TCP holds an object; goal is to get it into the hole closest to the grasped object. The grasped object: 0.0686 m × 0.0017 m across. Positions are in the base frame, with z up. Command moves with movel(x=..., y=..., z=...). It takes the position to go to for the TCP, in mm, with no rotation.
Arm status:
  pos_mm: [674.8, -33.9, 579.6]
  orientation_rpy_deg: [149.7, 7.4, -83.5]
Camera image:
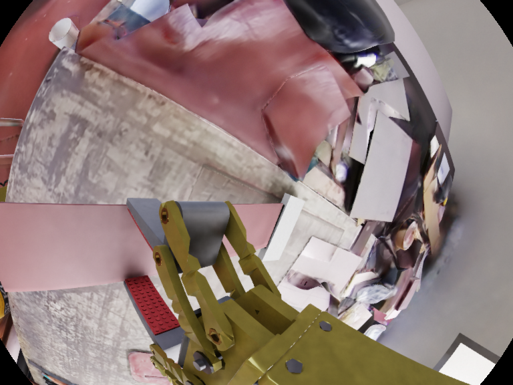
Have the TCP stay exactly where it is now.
movel(x=674.8, y=-33.9, z=579.6)
